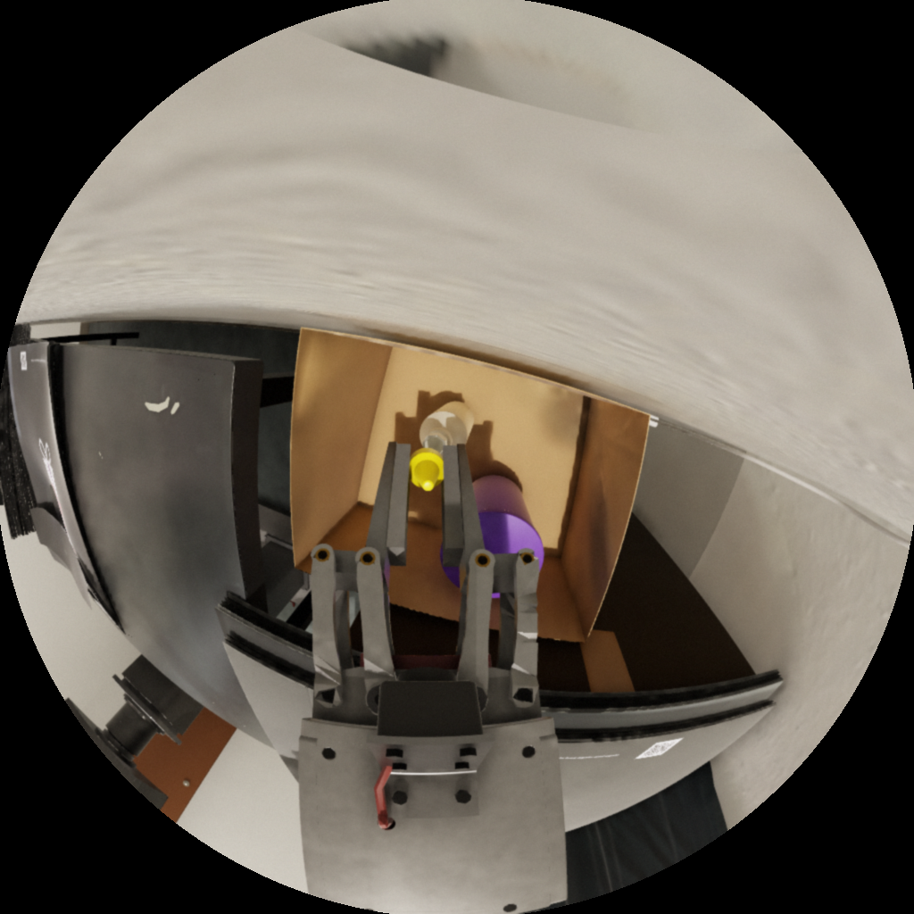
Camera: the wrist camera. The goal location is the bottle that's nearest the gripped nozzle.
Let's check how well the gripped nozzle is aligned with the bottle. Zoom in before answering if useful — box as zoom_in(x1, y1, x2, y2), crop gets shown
zoom_in(380, 420, 480, 520)
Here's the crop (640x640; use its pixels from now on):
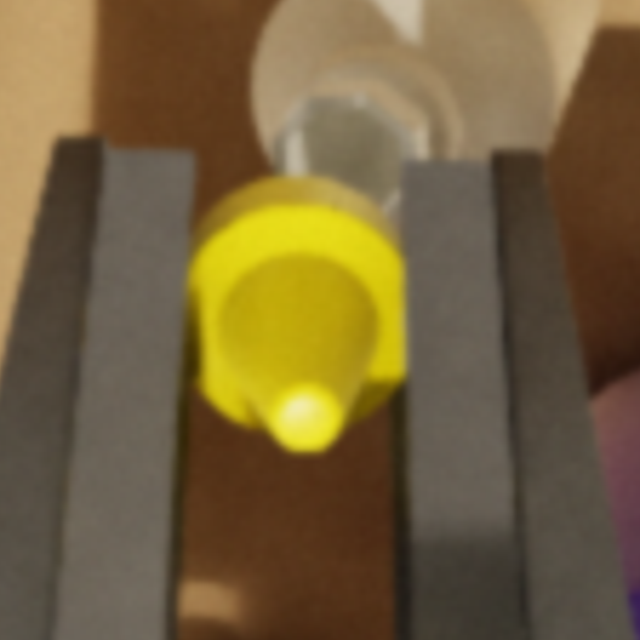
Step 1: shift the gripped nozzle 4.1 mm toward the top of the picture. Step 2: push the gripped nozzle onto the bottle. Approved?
No. Tilt the gripped nozzle's tail end 13 degrees to the left, pivoting on its leading end. Then make that move, and guide it straight on.
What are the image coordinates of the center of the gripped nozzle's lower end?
(295, 284)
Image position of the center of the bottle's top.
(344, 167)
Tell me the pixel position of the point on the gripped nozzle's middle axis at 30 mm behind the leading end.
(304, 401)
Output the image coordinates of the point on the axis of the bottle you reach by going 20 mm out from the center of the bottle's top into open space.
(303, 219)
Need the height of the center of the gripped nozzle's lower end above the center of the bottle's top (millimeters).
26.5 mm
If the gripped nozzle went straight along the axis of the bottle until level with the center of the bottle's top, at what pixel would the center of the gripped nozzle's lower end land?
(350, 208)
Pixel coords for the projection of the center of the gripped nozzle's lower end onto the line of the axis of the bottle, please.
(288, 238)
